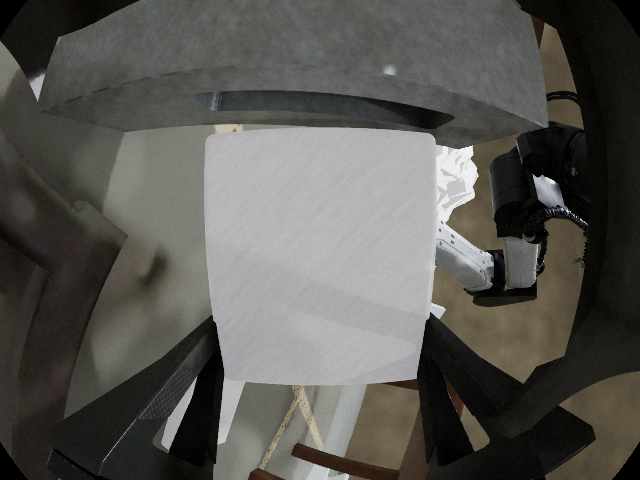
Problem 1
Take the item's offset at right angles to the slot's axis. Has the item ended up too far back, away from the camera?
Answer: Yes
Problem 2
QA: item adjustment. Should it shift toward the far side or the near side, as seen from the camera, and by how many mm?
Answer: Near side, 10.2 mm
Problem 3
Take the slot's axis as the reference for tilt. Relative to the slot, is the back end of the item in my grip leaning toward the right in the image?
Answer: Yes
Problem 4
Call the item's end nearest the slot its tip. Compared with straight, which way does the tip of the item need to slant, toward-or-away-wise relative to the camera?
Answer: Toward the camera
